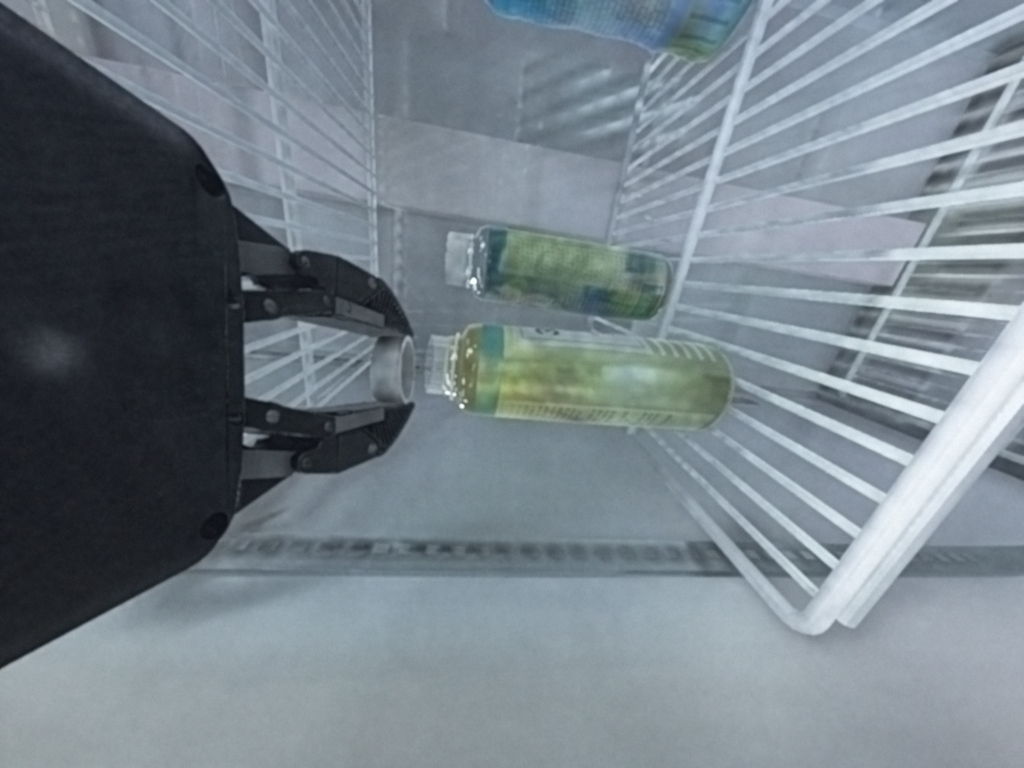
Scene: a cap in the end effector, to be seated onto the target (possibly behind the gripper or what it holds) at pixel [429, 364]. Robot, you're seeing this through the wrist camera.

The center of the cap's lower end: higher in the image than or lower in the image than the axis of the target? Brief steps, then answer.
Leading end at (408, 370), target at (429, 364)
Gap along the axis ≈ 12.2 mm
Pushed straight on, it lands at (429, 372)
Its miss has a component of 8.0 px down in the image
Scale that way ≈ 1.69 px/mm
Offset = 8.0 / 1.69 = 4.7 mm
Final answer: lower

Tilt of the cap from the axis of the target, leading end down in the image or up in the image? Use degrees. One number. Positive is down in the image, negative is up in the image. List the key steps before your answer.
Leading end at (408, 370)
10 mm back along its center line: (390, 369)
If it were straight, that would be at (390, 368)
The difference has a component of 1.0 px down in the image
At about 1.71 px/mm, that's 1.0 / 1.71 = 0.6 mm
Its rear end leans asin(0.6 / 10) = 3° that way, so its leading end points up in the image
Final answer: -3
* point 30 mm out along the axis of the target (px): (375, 358)
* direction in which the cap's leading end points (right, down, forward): [0.99, 0.03, 0.13]
